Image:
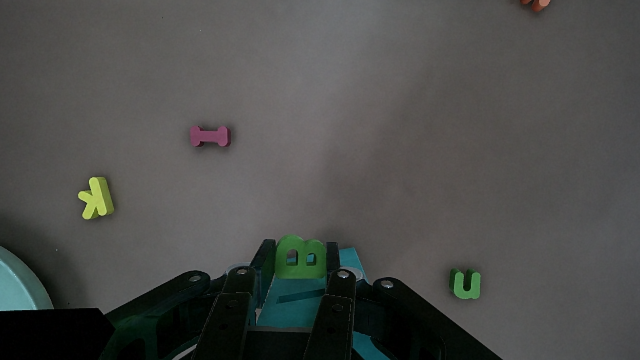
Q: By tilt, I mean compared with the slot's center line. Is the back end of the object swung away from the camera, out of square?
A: Yes
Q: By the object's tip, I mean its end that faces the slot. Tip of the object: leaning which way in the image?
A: Left
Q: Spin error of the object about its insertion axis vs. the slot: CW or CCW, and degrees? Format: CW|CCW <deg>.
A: CCW 13
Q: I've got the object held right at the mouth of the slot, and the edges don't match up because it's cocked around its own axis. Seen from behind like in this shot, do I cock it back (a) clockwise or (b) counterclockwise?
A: a
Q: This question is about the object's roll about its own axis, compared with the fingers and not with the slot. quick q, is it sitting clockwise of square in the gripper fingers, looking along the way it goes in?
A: no
